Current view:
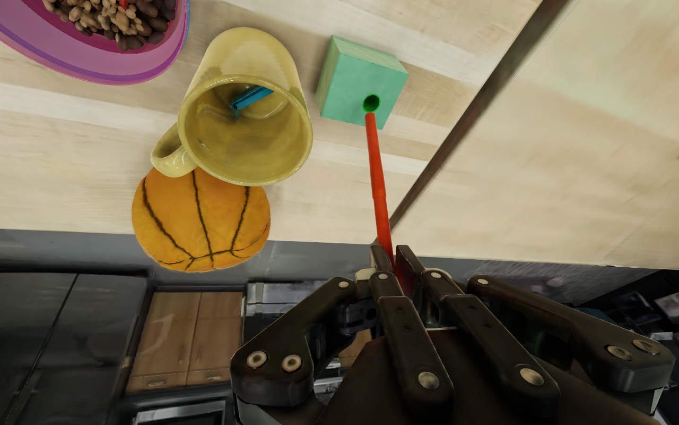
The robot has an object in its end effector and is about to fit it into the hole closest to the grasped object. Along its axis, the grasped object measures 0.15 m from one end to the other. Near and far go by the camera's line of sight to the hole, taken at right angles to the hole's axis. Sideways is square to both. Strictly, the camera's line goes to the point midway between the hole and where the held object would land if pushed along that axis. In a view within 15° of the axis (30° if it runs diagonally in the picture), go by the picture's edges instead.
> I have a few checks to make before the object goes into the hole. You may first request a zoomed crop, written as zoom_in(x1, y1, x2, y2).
zoom_in(310, 70, 410, 170)
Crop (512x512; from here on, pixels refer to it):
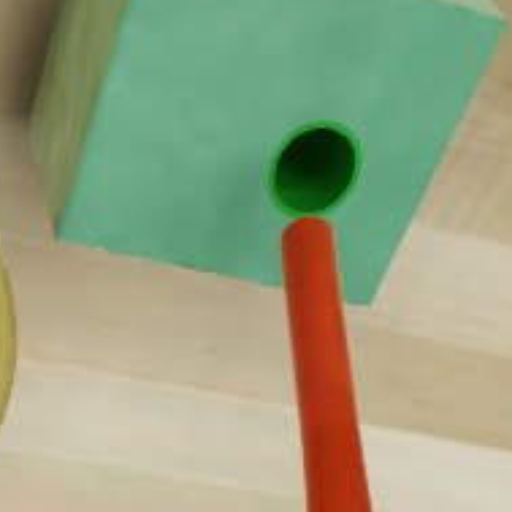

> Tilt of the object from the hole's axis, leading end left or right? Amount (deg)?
13° right

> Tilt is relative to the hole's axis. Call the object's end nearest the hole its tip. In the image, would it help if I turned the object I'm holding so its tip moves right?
No

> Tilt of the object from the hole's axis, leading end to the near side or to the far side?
near side

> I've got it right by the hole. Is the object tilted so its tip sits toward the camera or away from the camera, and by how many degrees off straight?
Tip toward the camera, 5°
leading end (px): [306, 240]
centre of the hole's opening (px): [314, 171]
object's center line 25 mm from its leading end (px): [319, 349]
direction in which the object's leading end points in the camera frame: [-0.03, -0.87, 0.50]
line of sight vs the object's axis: 41°
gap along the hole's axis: 20.2 mm
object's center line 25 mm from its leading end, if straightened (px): [346, 324]
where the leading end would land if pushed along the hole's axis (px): [278, 180]
